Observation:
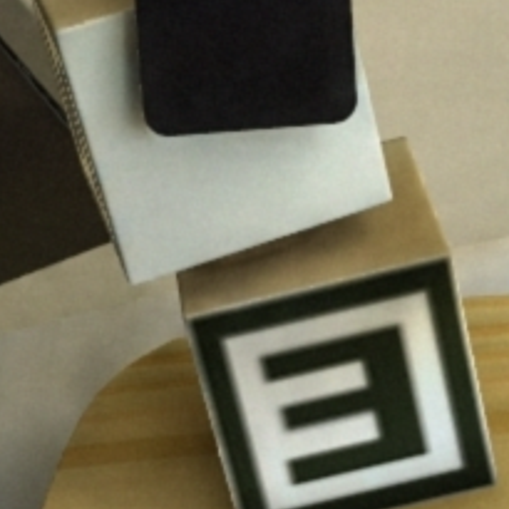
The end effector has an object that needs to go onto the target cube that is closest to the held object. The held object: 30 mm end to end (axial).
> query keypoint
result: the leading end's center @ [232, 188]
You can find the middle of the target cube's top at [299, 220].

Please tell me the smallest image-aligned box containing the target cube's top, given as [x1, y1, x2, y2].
[162, 131, 452, 318]

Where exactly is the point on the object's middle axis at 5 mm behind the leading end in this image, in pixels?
[222, 149]

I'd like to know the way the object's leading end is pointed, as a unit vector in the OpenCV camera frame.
[0.22, 0.86, 0.46]

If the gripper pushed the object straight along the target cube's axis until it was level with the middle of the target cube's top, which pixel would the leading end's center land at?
[240, 218]

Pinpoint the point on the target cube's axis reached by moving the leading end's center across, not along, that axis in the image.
[292, 189]

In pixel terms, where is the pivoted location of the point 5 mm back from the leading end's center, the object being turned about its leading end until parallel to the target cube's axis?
[222, 149]

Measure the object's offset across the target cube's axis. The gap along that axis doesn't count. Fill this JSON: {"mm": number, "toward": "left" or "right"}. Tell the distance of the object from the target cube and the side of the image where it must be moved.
{"mm": 6, "toward": "right"}

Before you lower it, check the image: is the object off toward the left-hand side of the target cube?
Yes

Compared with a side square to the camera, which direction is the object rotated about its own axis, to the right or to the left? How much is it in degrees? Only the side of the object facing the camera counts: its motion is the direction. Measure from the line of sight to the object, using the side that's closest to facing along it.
right, 6.4°

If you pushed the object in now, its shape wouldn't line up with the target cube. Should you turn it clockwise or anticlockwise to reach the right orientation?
Turn it clockwise.

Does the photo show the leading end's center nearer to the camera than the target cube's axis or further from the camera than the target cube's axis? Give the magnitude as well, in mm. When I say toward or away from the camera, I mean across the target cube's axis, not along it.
further, 4 mm
